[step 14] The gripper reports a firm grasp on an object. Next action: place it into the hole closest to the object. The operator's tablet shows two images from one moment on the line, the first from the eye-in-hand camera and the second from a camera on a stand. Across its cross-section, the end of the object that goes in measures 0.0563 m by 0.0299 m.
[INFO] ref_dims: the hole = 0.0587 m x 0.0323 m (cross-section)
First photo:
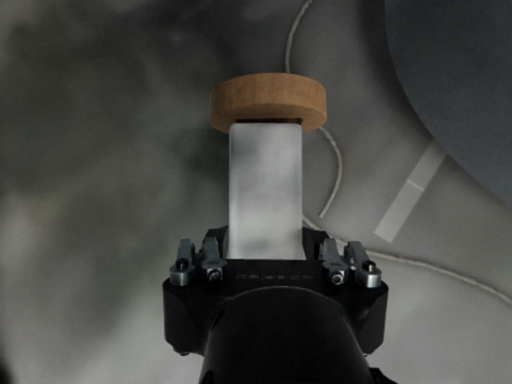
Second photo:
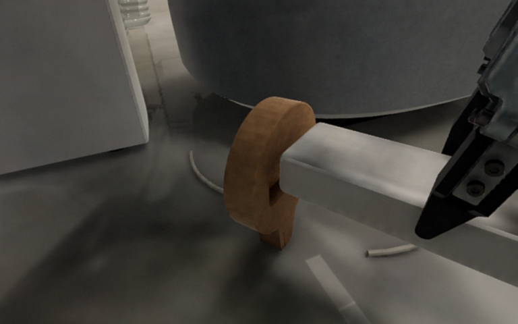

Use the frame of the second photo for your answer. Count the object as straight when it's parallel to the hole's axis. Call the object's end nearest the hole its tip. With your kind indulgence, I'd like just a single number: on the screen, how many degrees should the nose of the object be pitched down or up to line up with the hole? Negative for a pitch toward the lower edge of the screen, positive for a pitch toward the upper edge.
-1.7°
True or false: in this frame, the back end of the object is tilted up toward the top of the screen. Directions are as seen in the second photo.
False
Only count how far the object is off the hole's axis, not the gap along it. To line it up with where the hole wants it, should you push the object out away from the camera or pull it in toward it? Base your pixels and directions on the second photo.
Push out
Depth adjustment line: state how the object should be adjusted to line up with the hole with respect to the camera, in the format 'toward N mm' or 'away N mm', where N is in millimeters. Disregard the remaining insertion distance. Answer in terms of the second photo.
away 12.9 mm
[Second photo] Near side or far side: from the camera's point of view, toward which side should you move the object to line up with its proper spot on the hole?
Far side
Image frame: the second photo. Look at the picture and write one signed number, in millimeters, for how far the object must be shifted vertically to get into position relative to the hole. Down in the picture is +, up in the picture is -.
+12.9 mm
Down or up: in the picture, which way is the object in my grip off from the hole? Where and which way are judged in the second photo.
up
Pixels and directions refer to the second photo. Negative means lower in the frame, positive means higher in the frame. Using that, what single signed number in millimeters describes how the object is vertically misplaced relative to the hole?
+12.9 mm
